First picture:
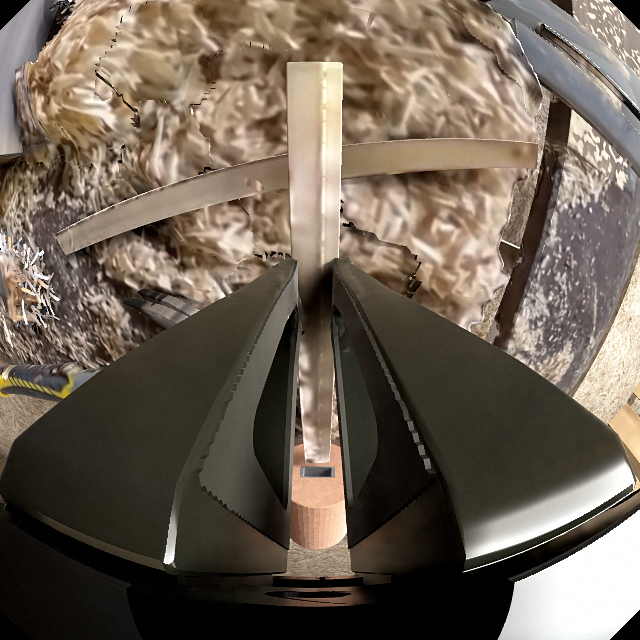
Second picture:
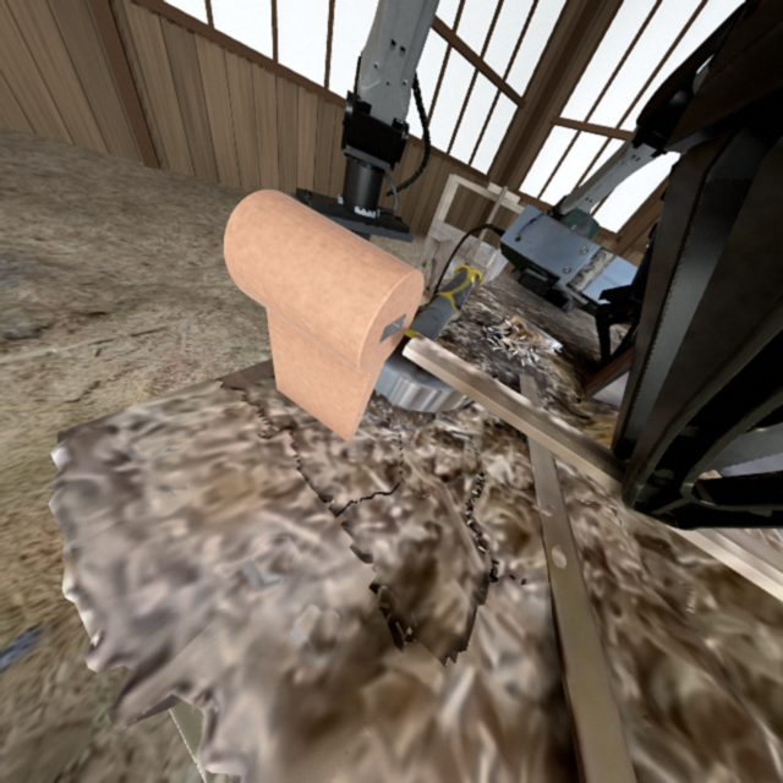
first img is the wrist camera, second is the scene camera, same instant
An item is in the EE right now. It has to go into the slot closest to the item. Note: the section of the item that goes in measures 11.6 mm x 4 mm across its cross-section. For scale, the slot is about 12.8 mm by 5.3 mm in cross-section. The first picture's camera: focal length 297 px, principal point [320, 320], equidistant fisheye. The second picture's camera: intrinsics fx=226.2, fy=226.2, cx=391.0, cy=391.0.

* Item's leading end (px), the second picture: [408, 342]
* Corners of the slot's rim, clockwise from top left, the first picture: [303, 467], [331, 467], [331, 476], [303, 476]
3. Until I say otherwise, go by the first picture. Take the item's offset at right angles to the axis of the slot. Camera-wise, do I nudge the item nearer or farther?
nearer
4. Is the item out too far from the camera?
Yes
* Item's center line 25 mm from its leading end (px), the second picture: [472, 382]
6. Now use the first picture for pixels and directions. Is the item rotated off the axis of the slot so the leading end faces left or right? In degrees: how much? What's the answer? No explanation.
1° right
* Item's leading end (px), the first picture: [317, 460]
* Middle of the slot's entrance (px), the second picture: [393, 327]
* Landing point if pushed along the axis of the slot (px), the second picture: [392, 331]
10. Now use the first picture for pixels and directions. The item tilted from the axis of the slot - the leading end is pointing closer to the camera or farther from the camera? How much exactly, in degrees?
0°
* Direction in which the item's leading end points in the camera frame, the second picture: [-0.82, -0.55, 0.13]
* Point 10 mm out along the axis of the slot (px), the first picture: [317, 459]
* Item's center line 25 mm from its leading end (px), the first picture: [316, 421]
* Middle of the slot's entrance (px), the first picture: [317, 471]
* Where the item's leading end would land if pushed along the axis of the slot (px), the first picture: [317, 469]
